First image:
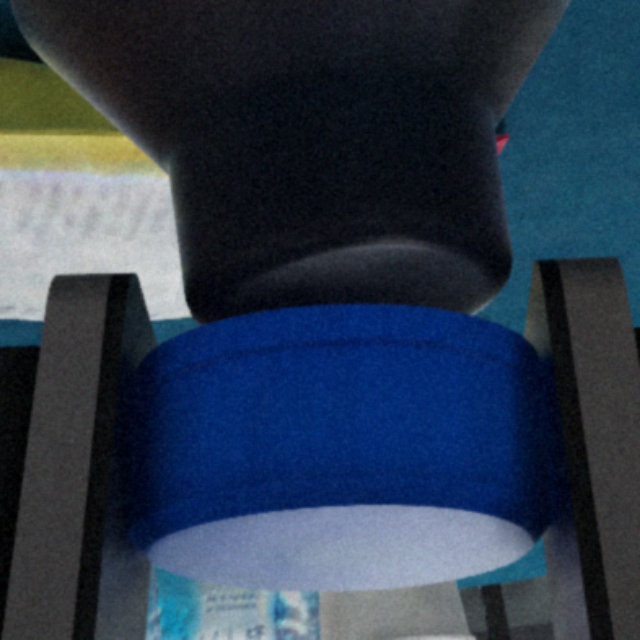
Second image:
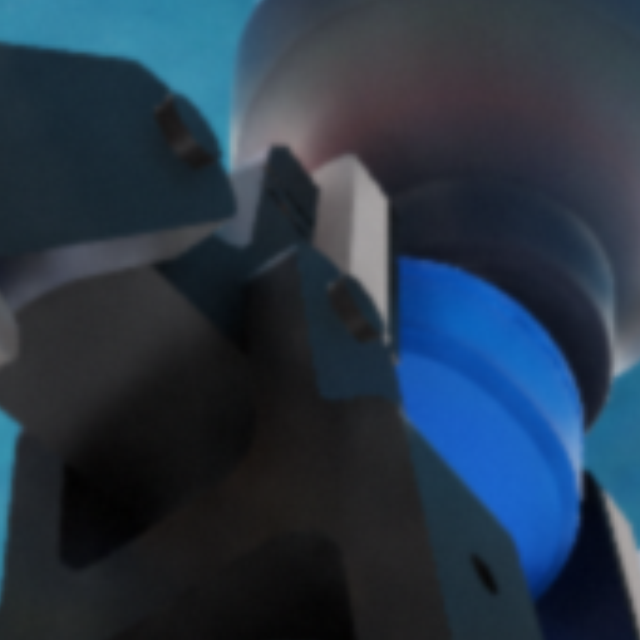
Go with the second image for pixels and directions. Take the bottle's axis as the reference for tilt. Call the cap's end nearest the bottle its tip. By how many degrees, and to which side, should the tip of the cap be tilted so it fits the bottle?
3° to the left

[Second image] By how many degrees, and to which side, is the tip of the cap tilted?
3° to the right

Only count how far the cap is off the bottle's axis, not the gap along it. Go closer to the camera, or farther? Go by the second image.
Closer.

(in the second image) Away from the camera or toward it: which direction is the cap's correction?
Toward the camera.

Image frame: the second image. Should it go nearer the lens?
Yes

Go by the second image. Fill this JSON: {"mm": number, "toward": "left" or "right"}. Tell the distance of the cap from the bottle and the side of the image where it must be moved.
{"mm": 6, "toward": "right"}

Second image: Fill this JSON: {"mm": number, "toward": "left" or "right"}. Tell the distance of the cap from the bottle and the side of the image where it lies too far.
{"mm": 6, "toward": "left"}

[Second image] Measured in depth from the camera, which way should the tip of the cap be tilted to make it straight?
Toward the camera

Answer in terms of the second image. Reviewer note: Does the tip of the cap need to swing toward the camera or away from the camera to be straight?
The tip needs to swing 5° toward the camera.

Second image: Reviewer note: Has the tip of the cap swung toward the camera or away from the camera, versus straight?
The tip has swung 5° away from the camera.
